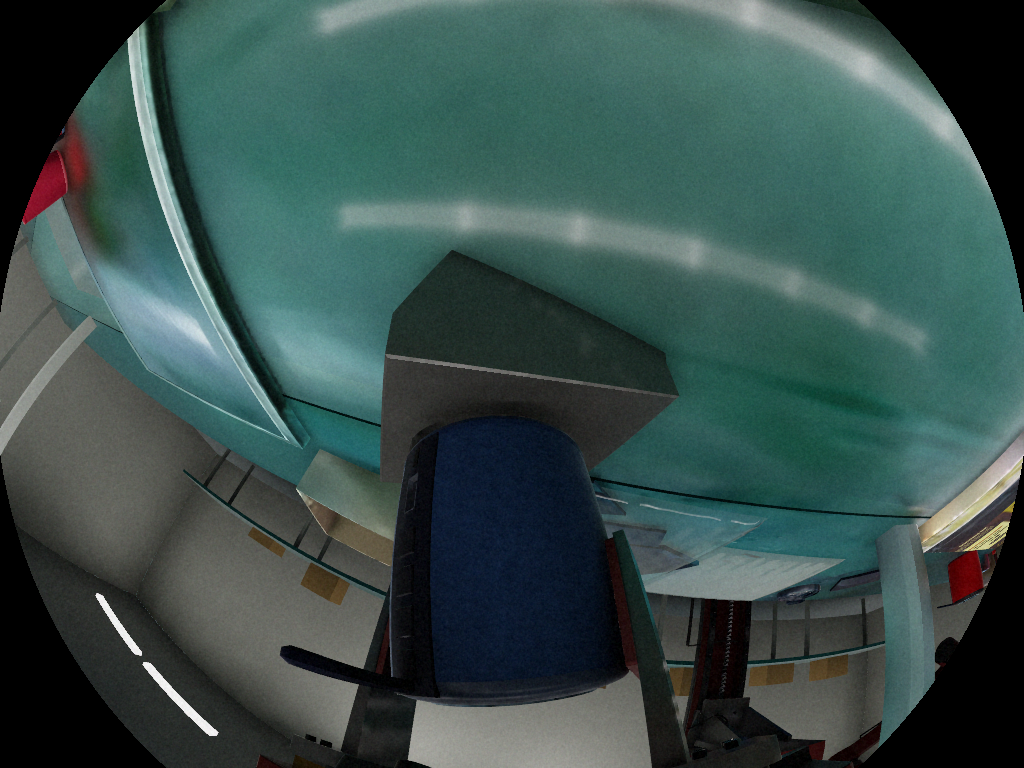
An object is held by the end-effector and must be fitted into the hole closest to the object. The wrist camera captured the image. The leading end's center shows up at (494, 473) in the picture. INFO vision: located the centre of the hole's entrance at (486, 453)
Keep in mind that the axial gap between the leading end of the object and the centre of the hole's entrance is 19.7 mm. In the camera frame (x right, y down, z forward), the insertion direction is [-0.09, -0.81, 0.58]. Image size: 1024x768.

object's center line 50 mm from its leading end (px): (503, 591)
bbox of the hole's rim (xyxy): [409, 413, 563, 479]
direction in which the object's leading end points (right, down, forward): [-0.09, -0.67, 0.74]
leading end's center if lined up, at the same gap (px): (488, 490)
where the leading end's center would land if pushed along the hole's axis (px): (491, 432)
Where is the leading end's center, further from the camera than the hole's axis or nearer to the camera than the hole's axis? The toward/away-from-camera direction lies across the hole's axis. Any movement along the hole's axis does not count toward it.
nearer
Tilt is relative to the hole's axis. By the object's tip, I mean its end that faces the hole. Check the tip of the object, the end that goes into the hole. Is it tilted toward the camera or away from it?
Away from it
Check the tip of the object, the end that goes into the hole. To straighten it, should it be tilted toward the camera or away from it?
Toward the camera
